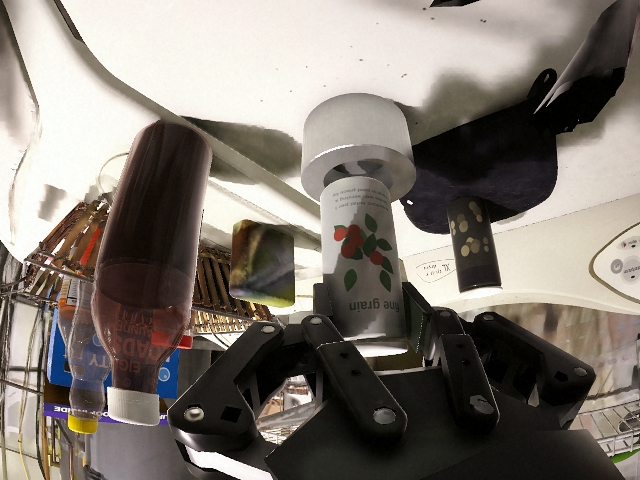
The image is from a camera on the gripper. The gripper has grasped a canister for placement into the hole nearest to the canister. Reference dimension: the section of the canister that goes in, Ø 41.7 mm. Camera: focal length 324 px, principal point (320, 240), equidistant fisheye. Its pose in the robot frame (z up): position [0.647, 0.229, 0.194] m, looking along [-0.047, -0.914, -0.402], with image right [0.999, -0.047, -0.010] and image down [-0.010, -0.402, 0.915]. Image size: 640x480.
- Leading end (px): (354, 194)
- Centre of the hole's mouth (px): (358, 182)
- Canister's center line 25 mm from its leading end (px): (357, 232)
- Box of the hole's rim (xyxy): [323, 160, 394, 200]
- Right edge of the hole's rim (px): (394, 180)
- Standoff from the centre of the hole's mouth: 14.2 mm
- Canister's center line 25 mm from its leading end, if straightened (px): (356, 232)
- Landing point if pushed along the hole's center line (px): (353, 175)
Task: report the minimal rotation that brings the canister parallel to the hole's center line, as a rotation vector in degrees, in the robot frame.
[1, -1, 0]
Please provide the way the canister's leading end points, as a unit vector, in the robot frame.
[-0.02, -0.01, -1.00]
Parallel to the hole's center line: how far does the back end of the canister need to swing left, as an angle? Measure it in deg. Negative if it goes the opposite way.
1
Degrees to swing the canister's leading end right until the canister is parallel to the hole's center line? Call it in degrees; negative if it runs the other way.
1
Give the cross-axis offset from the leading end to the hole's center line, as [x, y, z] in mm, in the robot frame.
[3.6, -7.8, 0.0]
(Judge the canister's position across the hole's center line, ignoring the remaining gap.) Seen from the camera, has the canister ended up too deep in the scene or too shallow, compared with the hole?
Too shallow
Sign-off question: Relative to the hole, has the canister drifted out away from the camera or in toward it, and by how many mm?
In toward the camera, 8.1 mm
